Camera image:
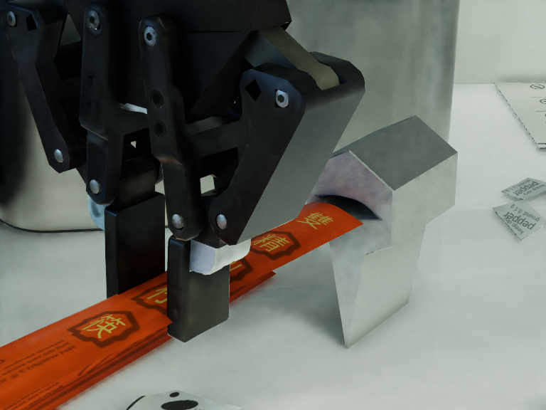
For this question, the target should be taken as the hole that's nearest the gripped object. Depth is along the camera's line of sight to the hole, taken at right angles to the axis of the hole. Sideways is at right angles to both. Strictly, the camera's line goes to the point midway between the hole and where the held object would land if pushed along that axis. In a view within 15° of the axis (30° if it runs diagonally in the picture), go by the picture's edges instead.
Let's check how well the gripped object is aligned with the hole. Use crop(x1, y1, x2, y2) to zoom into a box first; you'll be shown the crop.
crop(200, 130, 420, 350)
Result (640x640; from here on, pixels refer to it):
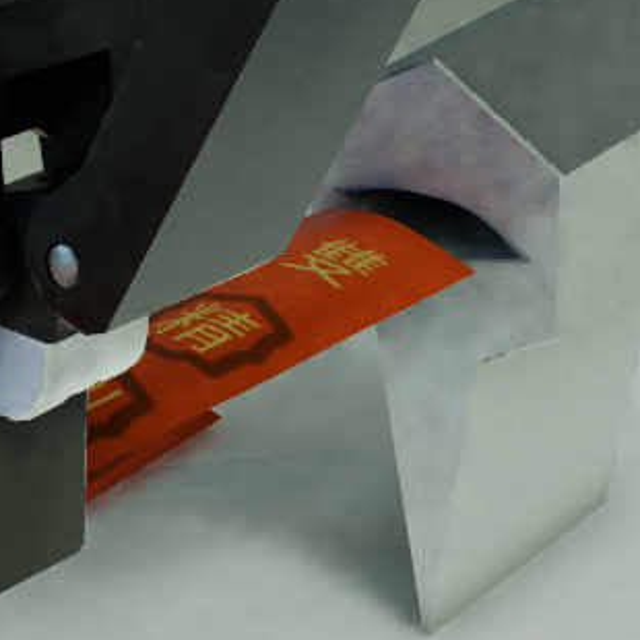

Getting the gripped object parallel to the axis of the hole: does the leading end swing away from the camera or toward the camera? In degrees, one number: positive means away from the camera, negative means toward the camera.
+2

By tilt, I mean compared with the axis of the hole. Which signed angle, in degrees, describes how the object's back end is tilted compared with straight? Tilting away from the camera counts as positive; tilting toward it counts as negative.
+2°

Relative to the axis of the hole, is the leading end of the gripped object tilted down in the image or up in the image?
Down

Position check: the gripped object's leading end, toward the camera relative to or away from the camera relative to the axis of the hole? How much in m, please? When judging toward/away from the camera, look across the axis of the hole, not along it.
0.006 m away

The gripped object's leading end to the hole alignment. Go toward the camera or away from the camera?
Toward

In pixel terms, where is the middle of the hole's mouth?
[430, 222]

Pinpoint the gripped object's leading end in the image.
[400, 237]

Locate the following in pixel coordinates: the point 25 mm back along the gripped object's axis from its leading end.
[281, 296]

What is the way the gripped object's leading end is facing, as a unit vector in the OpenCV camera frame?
[0.66, -0.30, 0.69]

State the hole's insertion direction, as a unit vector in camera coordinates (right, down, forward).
[0.62, -0.34, 0.71]

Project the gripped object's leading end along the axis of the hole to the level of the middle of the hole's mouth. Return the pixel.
[403, 236]

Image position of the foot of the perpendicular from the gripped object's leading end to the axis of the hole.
[427, 223]

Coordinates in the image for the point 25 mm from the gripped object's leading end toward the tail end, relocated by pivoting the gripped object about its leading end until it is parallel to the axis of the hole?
[290, 303]
